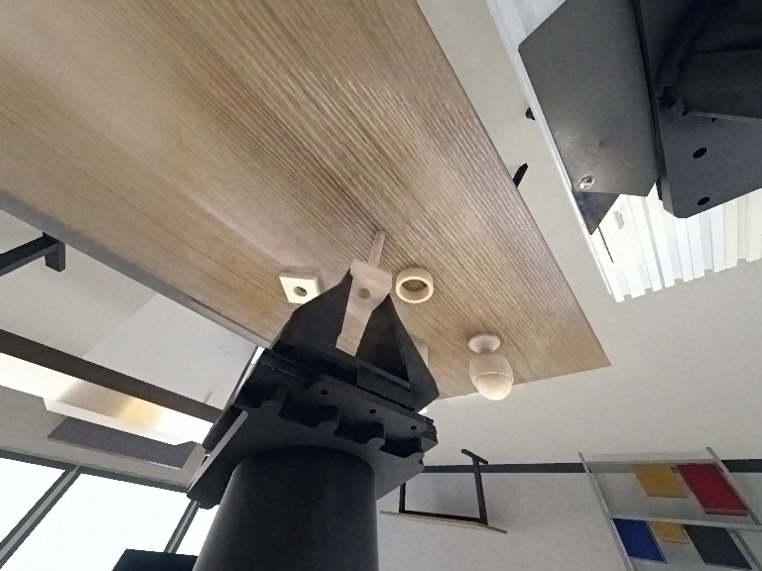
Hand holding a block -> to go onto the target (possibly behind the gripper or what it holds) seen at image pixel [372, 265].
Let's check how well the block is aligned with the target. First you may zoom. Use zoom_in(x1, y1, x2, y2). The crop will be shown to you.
zoom_in(320, 230, 420, 330)
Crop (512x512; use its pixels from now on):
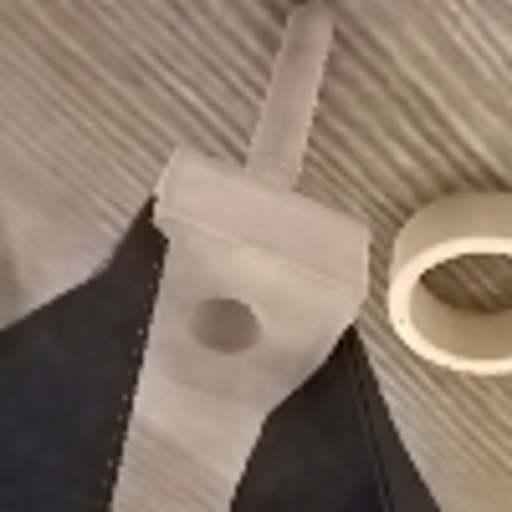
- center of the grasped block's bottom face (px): (239, 254)
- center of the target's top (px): (268, 181)
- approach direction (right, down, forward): [0.13, -0.67, 0.73]
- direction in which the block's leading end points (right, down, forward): [0.08, -0.64, 0.76]
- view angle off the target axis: 39°
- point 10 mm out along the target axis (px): (258, 220)
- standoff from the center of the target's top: 21.7 mm
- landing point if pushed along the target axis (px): (262, 165)
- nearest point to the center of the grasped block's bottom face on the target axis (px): (246, 270)
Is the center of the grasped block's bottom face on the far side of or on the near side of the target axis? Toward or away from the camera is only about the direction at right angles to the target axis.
near side
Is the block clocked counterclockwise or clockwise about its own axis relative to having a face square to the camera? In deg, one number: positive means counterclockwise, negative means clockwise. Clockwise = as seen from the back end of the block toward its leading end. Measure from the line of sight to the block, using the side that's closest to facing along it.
-14
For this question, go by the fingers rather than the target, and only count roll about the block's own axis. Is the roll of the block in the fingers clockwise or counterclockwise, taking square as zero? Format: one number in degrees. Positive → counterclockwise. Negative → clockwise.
12
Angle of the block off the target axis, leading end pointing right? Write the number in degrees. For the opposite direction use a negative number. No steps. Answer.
-2
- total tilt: 4°
